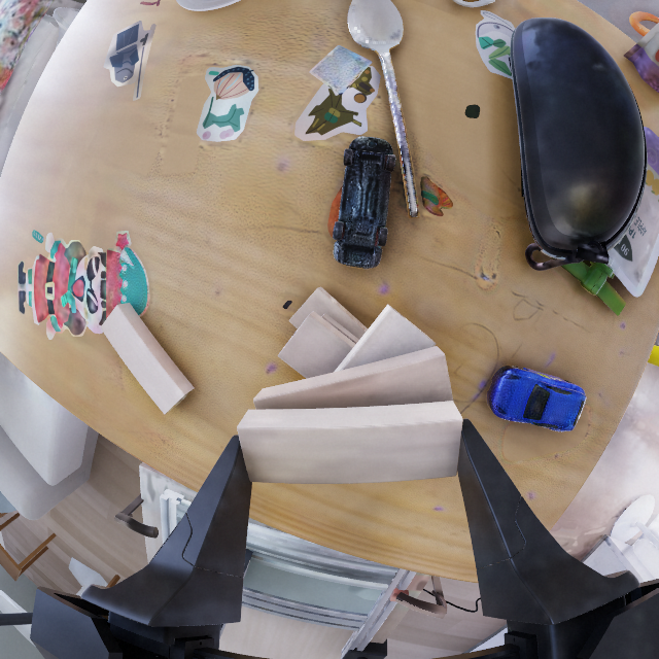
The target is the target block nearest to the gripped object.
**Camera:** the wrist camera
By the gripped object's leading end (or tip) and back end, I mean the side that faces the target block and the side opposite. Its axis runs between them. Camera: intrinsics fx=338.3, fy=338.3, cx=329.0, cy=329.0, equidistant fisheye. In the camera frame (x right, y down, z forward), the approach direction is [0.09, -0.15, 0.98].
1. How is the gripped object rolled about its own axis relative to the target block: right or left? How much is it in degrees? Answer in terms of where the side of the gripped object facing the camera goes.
Right, 11 deg
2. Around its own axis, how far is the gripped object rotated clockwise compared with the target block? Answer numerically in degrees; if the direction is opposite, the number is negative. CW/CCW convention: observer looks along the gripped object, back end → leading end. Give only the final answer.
11
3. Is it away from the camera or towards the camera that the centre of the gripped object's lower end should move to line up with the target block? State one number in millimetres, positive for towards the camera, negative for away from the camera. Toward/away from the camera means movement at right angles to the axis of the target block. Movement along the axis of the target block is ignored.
8.9
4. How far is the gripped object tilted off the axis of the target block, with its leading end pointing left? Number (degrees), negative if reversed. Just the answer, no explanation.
1
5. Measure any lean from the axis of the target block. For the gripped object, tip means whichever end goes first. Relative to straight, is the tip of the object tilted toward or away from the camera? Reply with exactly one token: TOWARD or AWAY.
TOWARD
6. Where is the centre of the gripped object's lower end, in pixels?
(351,435)
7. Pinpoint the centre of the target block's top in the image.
(353,408)
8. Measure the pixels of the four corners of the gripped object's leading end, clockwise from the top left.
(248,408), (452,399), (448,455), (259,461)
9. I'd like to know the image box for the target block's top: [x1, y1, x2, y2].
[251, 352, 456, 454]
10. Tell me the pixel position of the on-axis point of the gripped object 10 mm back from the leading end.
(350,450)
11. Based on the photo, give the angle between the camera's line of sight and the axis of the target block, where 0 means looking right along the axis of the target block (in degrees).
22 deg
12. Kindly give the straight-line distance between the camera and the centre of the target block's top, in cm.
12.9 cm
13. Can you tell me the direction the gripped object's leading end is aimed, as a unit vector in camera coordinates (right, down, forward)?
[0.08, -0.24, 0.97]
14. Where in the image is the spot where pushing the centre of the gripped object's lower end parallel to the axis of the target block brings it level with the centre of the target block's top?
(351,429)
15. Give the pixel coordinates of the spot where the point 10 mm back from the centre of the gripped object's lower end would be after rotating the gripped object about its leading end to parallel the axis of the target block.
(350,448)
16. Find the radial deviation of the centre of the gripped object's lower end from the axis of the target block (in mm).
8.9 mm
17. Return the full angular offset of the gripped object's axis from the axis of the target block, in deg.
5 deg
